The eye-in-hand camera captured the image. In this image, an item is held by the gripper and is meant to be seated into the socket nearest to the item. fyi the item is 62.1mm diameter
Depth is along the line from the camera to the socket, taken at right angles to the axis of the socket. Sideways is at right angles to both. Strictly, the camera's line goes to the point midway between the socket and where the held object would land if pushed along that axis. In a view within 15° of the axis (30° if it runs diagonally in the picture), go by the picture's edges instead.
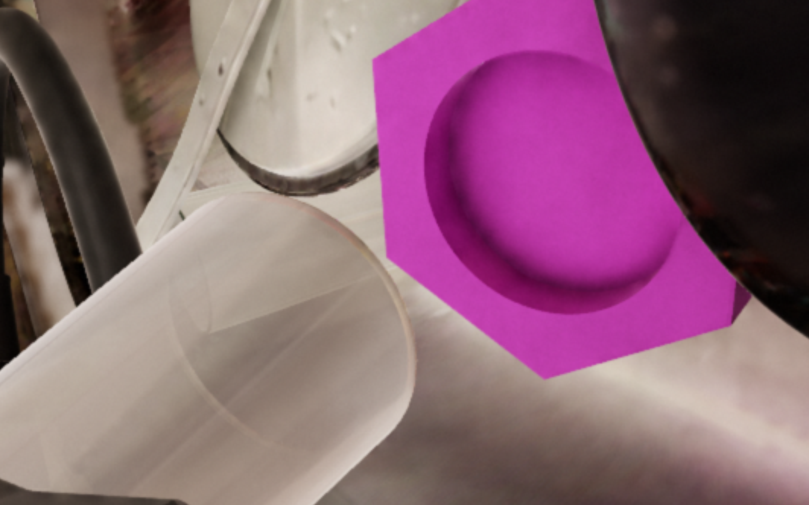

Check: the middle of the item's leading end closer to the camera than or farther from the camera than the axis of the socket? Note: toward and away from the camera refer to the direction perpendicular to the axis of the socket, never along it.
Farther
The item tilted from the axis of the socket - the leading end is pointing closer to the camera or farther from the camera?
Farther
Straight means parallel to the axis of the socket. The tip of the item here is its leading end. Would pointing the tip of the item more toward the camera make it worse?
No
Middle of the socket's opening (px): (545, 189)
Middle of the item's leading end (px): (285, 330)
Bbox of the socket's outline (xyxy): [424, 50, 681, 314]
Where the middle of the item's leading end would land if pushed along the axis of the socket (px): (458, 191)
